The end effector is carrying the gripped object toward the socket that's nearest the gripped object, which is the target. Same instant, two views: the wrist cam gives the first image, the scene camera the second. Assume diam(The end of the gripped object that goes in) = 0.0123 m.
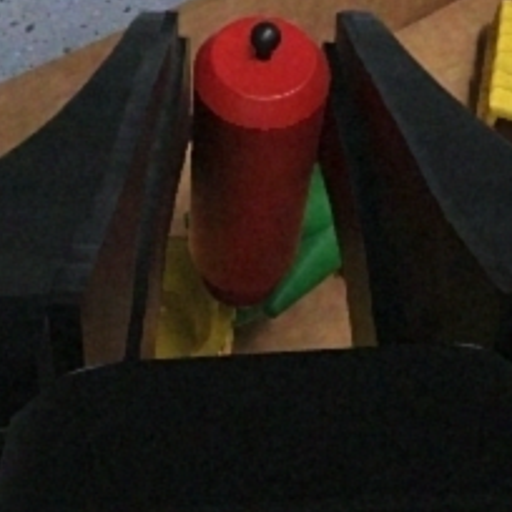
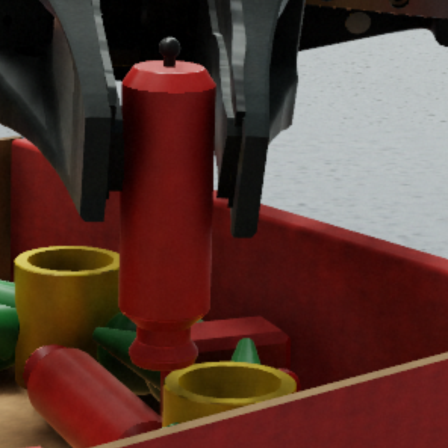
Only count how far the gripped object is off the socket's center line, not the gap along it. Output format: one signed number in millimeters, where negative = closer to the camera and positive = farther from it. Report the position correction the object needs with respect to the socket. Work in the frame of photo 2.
4.5
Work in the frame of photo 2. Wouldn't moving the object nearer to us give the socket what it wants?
No
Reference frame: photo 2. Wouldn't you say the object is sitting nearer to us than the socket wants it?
Yes
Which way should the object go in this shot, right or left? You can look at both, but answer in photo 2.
It should go right.
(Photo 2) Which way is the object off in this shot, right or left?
It's off to the left.
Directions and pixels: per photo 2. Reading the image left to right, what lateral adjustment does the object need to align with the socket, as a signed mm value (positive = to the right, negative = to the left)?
+12.0 mm
